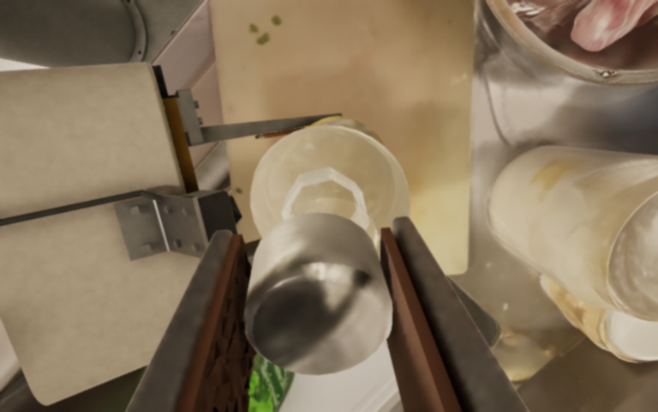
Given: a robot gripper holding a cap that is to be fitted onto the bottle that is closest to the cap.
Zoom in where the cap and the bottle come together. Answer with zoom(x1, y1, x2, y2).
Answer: zoom(130, 140, 400, 410)
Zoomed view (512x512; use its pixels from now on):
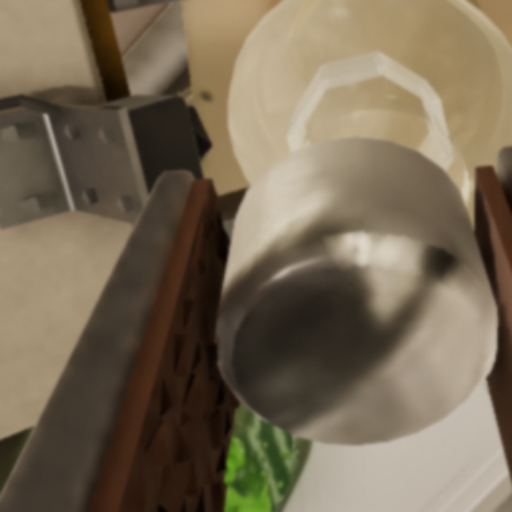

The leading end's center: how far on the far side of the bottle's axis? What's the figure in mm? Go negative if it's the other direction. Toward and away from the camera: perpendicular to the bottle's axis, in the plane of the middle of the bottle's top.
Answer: +7.4

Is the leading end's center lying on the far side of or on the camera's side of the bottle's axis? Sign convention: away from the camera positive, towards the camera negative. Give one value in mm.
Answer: +7.4

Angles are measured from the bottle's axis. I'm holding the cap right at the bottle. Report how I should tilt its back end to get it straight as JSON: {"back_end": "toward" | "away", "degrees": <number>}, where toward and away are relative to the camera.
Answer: {"back_end": "toward", "degrees": 15}

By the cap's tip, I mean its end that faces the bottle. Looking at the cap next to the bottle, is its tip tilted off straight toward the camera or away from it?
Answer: Its tip is tilted off toward the camera.

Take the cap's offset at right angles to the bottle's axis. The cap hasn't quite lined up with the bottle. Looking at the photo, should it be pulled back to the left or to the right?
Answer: It should be pulled back to the right.

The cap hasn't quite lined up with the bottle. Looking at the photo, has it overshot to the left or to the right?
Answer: It has overshot to the left.
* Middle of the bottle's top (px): (370, 148)
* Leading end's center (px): (353, 239)
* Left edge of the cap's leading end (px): (235, 250)
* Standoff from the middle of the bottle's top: 15.2 mm
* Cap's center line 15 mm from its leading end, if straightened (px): (355, 295)
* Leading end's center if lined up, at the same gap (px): (375, 181)
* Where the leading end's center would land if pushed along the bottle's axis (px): (351, 198)
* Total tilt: 15°
